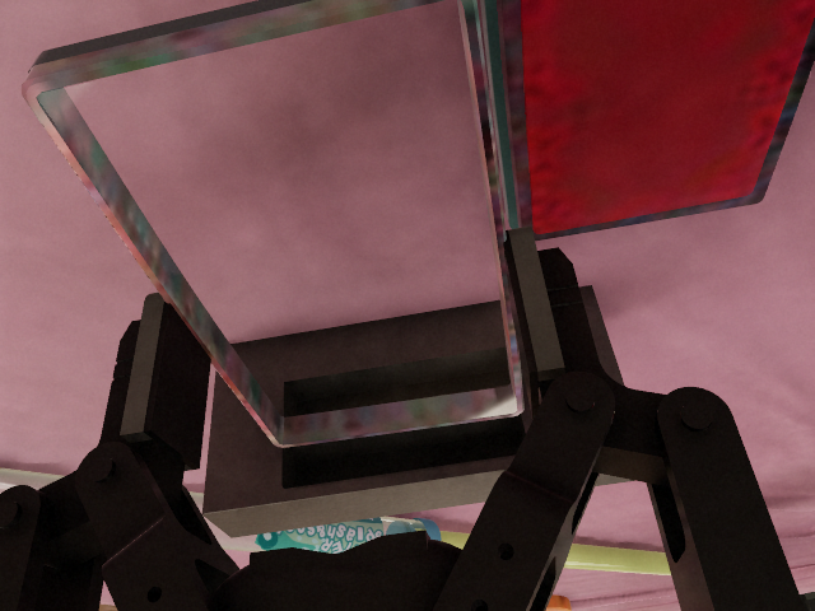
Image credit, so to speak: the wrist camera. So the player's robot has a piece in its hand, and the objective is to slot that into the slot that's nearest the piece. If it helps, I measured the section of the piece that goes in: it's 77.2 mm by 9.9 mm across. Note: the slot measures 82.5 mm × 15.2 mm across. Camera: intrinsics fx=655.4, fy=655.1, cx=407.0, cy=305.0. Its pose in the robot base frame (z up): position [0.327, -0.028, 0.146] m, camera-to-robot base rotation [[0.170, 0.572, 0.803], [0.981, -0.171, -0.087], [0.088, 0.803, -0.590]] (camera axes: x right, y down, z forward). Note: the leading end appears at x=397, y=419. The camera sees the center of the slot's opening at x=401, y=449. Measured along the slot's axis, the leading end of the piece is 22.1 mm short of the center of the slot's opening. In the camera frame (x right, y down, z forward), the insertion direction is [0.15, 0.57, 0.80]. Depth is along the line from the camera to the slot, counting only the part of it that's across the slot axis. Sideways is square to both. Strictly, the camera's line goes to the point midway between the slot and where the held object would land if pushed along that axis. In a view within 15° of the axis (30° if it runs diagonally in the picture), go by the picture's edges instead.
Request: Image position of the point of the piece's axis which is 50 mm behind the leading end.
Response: x=363, y=317

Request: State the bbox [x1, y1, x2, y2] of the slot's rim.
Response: [281, 410, 529, 489]

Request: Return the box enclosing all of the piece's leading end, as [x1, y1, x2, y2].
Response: [276, 389, 523, 450]

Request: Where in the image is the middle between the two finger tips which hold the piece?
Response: x=344, y=274

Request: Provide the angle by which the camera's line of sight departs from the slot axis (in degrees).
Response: 25°

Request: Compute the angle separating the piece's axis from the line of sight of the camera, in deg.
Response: 32°

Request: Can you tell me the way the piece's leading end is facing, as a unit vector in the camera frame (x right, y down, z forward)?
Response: [0.16, 0.64, 0.75]

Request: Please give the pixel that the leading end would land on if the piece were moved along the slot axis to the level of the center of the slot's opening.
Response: x=408, y=448

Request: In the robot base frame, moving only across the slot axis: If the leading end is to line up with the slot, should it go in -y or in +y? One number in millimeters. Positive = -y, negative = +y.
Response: 2

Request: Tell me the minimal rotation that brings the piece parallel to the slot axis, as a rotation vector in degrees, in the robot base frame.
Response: [0, 5, 0]

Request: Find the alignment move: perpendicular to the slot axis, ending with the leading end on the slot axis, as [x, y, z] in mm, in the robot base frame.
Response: [0.0, -2.1, 0.1]

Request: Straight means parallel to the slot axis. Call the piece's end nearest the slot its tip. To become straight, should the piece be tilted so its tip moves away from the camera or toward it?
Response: It should be tilted so its tip moves away from the camera.
